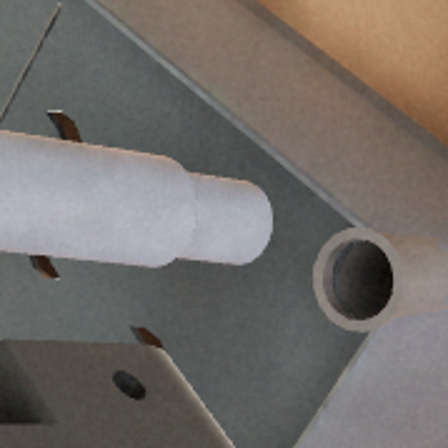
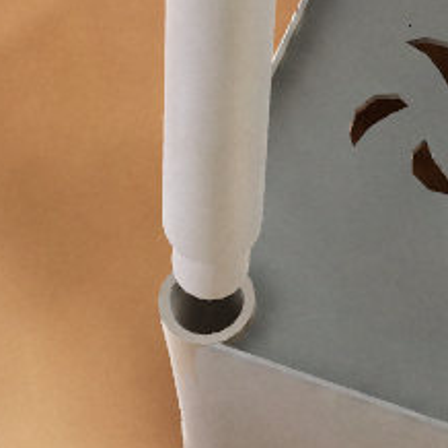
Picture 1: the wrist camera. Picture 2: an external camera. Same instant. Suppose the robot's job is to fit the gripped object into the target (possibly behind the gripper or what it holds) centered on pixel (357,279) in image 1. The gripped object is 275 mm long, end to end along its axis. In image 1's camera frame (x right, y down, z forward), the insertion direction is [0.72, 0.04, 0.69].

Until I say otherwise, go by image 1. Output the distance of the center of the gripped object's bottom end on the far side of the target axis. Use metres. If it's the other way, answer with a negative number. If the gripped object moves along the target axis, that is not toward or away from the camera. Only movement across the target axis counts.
0.0017

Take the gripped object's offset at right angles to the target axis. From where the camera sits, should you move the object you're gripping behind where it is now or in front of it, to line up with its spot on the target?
In front

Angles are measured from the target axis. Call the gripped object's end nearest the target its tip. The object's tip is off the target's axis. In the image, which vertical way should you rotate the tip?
Up

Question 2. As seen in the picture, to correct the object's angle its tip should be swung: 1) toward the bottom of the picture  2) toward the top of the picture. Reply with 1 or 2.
2

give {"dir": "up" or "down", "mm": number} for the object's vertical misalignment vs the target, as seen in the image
{"dir": "up", "mm": 8.5}

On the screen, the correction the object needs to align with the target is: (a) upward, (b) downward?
(b) downward

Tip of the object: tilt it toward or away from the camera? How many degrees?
Away, 6°
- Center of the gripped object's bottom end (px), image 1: [239, 222]
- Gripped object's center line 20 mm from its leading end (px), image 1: [145, 210]
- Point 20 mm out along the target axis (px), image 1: [285, 280]
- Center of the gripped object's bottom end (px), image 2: [210, 264]
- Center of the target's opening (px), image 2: [206, 300]
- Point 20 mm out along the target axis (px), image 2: [194, 247]
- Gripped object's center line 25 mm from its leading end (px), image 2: [213, 200]
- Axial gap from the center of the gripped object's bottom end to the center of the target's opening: 0.0293 m
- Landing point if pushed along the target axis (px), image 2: [227, 341]
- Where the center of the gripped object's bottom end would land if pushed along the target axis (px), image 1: [347, 225]
